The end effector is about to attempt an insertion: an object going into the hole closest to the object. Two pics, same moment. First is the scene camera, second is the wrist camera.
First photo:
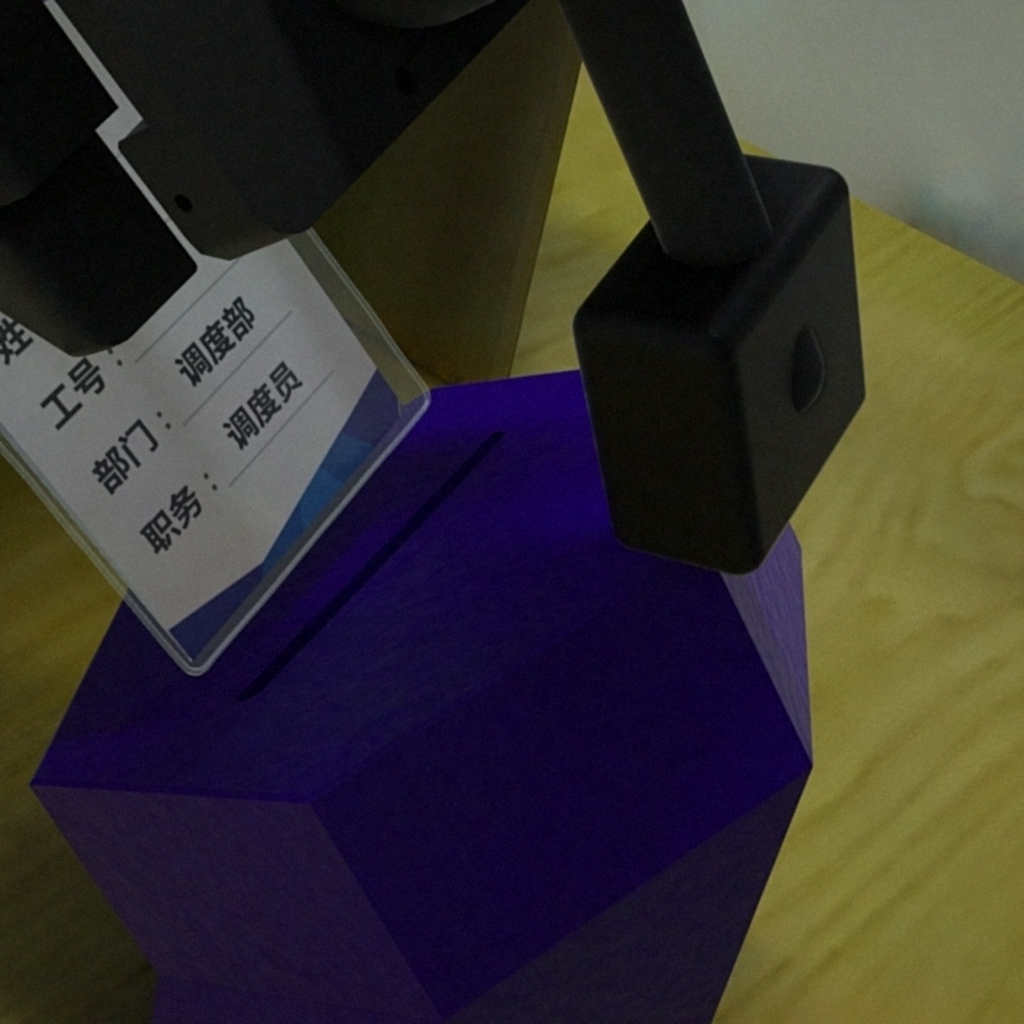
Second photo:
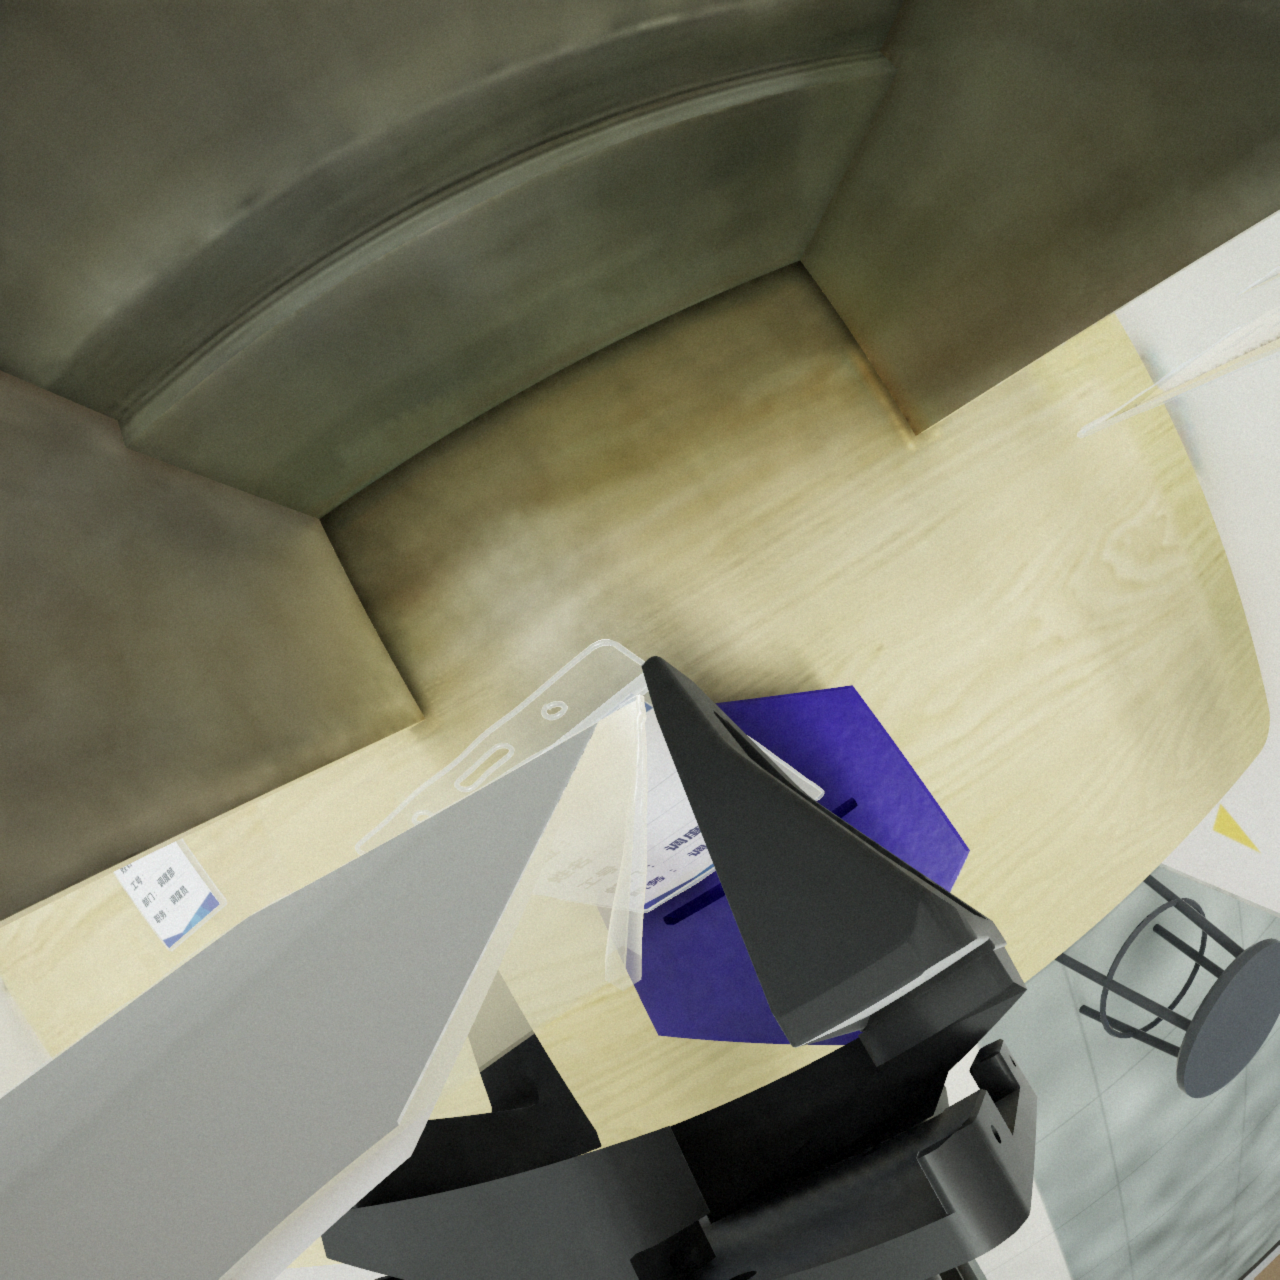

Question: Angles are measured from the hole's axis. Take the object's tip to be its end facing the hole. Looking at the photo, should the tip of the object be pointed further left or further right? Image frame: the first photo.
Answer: It should be pointed further left.

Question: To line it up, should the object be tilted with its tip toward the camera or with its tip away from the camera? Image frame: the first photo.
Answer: Tilt it 3° with its tip away from the camera.

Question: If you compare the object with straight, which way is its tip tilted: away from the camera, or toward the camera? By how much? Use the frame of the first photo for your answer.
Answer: Toward the camera, 3 degrees

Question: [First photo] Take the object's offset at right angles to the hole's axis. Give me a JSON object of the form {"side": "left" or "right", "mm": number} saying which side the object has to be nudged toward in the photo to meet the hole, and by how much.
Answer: {"side": "right", "mm": 7}

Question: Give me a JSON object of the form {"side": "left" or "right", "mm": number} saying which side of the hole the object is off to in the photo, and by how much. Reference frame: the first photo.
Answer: {"side": "left", "mm": 7}
